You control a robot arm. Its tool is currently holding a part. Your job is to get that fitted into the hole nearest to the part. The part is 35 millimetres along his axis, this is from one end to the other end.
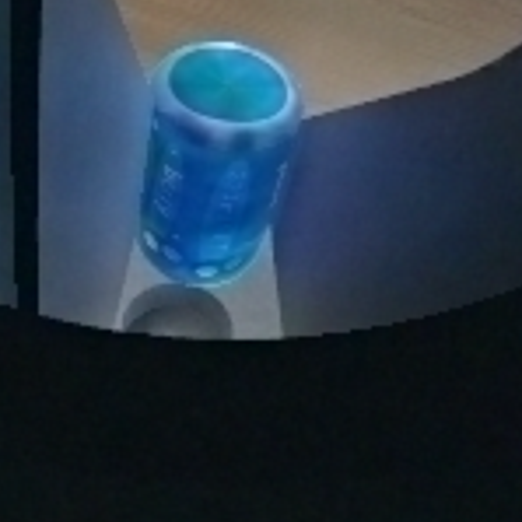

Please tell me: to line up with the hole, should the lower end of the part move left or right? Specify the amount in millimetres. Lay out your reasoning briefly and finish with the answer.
Leading end at [196, 239], hole at [177, 331]
Gap along the axis ≈ 34.4 mm
Pushed straight in, it lands at [179, 330]
Its miss has a component of 0.8 px right
Scale that way ≈ 4.91 px/mm
Offset = 0.8 / 4.91 = 0.2 mm
Answer: Left, 0.2 mm

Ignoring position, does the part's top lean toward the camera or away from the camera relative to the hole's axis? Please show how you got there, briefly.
If it were straight, the part would be seen about 34° from end-on
It's seen about 38° from end-on
Its top leans 38 - 34 = 4° away from the camera, so its leading end points toward the camera
Answer: Away
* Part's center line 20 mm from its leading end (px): [214, 158]
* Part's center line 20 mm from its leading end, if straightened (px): [210, 165]
